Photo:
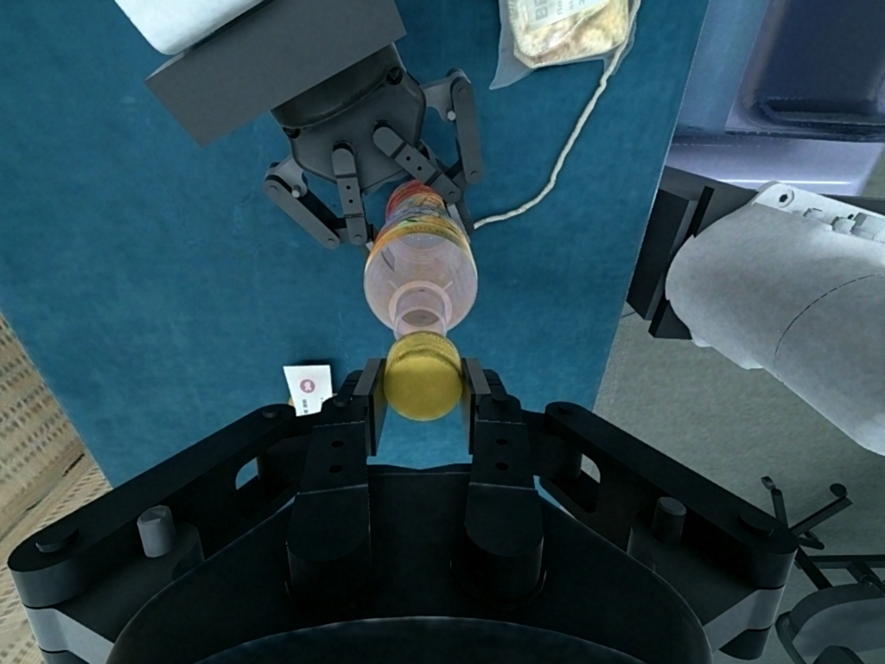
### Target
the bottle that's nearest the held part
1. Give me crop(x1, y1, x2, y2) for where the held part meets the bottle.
crop(310, 260, 490, 440)
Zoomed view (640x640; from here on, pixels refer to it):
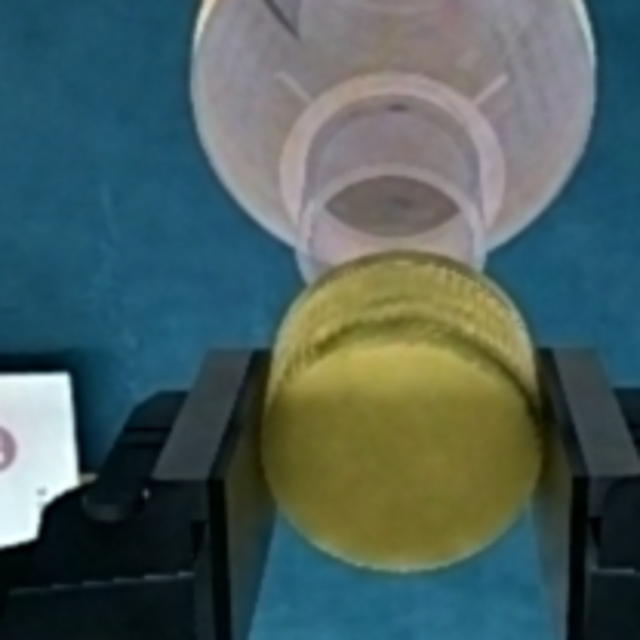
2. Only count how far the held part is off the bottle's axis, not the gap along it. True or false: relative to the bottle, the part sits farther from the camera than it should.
True
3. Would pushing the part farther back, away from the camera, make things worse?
Yes
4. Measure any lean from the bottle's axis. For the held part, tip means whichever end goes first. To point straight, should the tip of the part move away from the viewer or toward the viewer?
toward
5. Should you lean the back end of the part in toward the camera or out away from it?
away
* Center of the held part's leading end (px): (403, 370)
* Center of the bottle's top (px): (391, 248)
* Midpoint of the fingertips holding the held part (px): (403, 448)
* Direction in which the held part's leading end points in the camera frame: [-0.04, -0.37, 0.93]
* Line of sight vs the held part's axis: 26°
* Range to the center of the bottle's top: 18.4 cm
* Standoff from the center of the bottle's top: 25 mm
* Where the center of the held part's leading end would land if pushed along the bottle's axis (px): (406, 261)
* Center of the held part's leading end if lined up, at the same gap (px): (386, 357)
